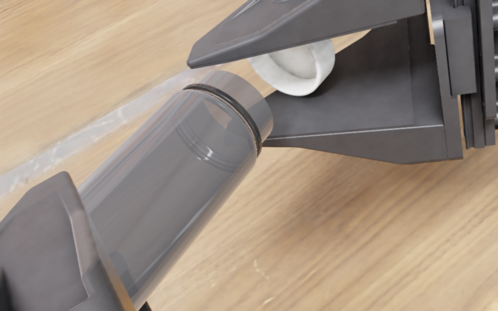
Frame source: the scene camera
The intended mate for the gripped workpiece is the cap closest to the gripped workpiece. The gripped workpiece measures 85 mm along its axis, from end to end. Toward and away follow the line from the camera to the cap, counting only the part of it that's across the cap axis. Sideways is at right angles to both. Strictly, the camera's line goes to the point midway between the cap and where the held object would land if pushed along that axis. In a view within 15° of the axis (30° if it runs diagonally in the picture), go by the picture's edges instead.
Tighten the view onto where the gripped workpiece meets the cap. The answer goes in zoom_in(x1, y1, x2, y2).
zoom_in(60, 0, 370, 310)
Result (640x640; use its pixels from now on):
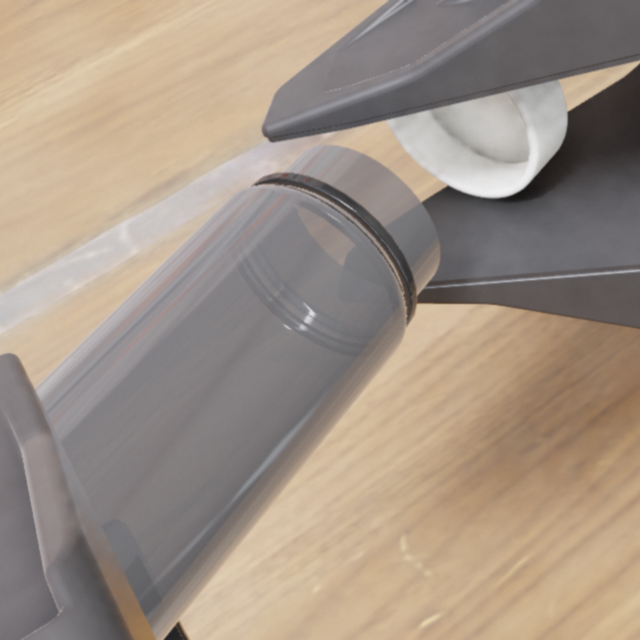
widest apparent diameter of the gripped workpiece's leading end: 181 px
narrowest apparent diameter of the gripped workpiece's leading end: 104 px
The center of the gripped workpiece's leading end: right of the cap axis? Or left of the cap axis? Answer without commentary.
right
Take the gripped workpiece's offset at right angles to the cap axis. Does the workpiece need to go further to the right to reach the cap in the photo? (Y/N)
N
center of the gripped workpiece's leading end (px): (363, 219)
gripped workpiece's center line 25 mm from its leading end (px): (275, 316)
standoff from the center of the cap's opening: 28.5 mm
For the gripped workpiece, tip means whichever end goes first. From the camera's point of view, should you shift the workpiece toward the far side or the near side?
The far side
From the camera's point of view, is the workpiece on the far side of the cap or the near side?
The near side
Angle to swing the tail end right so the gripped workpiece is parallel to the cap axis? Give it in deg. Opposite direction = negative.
-1
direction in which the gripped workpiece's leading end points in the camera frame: [0.54, -0.65, 0.54]
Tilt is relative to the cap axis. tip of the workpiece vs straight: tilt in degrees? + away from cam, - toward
+5°
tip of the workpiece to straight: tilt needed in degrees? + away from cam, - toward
-5°
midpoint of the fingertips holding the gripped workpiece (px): (37, 470)
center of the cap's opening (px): (452, 121)
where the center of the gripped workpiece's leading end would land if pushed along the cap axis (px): (458, 120)
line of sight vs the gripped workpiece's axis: 55 deg
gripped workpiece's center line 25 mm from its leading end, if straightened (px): (268, 318)
